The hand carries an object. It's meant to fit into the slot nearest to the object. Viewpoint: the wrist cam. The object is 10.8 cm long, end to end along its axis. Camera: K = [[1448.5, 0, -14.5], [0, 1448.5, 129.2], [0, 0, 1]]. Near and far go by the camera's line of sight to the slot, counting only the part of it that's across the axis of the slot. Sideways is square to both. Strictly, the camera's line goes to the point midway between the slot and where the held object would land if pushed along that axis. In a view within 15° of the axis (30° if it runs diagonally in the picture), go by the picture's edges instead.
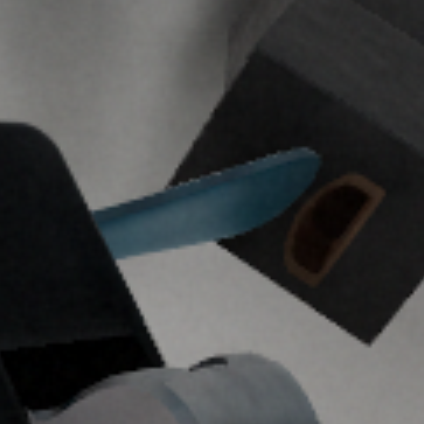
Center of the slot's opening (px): (325, 225)
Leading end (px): (304, 176)
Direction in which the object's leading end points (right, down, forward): [0.61, -0.08, 0.79]
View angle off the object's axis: 26°
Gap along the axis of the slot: 2.6 mm
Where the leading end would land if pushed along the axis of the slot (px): (309, 169)
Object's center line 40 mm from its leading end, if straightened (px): (210, 321)
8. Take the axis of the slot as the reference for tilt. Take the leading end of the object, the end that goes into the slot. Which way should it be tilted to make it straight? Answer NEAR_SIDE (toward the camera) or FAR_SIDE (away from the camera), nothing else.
NEAR_SIDE
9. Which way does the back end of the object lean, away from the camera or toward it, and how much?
Toward the camera, 10 degrees.
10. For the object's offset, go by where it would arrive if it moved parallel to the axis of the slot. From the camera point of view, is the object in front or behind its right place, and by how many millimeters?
In front, 6.4 mm
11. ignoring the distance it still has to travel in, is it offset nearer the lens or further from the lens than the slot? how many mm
nearer the lens, 6.4 mm
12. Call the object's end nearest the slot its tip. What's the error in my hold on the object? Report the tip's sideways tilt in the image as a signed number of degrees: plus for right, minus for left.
17°
